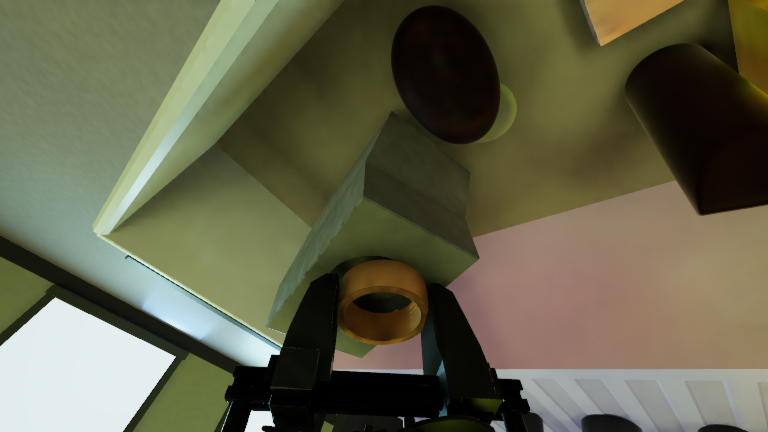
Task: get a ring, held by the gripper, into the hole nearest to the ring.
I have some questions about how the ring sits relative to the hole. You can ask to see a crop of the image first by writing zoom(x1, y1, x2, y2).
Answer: zoom(280, 180, 490, 390)
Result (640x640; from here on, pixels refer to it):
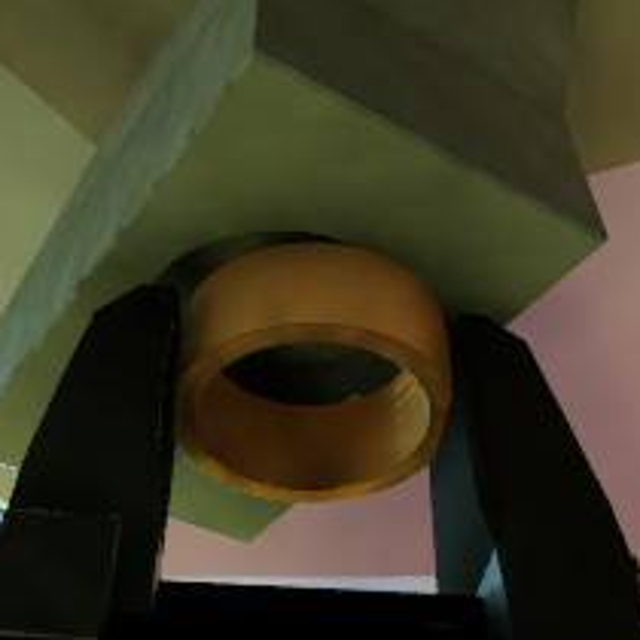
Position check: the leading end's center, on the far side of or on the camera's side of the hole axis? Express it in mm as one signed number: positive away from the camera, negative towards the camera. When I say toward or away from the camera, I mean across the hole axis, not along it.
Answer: -0.2
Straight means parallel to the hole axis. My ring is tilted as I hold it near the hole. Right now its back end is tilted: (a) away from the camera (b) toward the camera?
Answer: b
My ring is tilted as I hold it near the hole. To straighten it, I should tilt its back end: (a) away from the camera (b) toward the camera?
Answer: a
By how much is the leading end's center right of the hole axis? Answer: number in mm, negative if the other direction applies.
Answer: 5.1
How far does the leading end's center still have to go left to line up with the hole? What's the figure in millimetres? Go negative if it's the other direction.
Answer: 5.1
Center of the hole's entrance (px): (278, 328)
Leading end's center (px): (312, 337)
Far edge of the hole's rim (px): (279, 410)
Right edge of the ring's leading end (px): (443, 338)
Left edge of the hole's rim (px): (141, 328)
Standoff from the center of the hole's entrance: 1.9 mm
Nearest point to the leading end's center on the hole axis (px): (278, 338)
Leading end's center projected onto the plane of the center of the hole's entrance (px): (312, 327)
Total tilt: 2°
